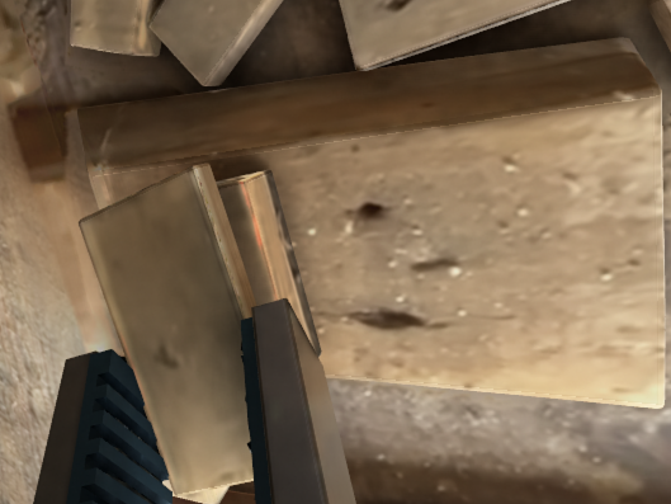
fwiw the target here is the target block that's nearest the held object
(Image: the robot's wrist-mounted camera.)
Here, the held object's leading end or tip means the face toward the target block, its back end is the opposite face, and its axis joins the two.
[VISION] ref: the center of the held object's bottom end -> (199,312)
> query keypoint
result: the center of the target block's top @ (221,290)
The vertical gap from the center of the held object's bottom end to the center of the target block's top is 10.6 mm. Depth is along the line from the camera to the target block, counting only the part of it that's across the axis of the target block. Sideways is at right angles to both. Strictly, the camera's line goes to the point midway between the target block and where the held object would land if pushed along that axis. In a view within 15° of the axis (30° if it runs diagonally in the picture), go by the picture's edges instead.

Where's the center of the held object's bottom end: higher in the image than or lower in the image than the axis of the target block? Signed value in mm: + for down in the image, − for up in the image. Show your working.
Leading end at (199,312), target block at (221,290)
Gap along the axis ≈ 10.6 mm
Pushed straight on, it lands at (224,292)
Its miss has a component of 2.6 px down in the image
Scale that way ≈ 4.83 px/mm
Offset = 2.6 / 4.83 = 0.5 mm
Final answer: 0.5
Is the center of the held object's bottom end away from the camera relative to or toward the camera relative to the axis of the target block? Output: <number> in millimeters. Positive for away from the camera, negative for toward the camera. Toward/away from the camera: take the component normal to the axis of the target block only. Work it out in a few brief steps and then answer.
Leading end at (199,312), target block at (221,290)
Gap along the axis ≈ 10.6 mm
Pushed straight on, it lands at (224,292)
Its miss has a component of 0.9 px toward the camera
Scale that way ≈ 3.96 px/mm
Offset = 0.9 / 3.96 = 0.2 mm
Final answer: -0.2
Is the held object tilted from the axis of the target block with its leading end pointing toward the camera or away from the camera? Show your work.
Leading end at (199,312)
10 mm back along its center line: (185,332)
If it were straight, that would be at (171,336)
The difference has a component of 11.9 px toward the camera
At about 4.5 px/mm, that's 11.9 / 4.5 = 2.6 mm
Its back end leans asin(2.6 / 10) = 15° that way, so its leading end points away from the camera
Final answer: away
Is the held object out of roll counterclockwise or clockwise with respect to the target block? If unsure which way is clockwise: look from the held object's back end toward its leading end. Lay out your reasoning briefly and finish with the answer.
Across its leading end, its midline runs from (155,181) to (243,443)
Matched to the target block, that would run from (163,178) to (235,445)
So it's rolled about 4° counterclockwise
Final answer: counterclockwise
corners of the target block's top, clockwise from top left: (146,200), (245,176), (304,388), (201,391)
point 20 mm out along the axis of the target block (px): (171,332)
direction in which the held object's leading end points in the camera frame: [0.17, -0.07, 0.98]
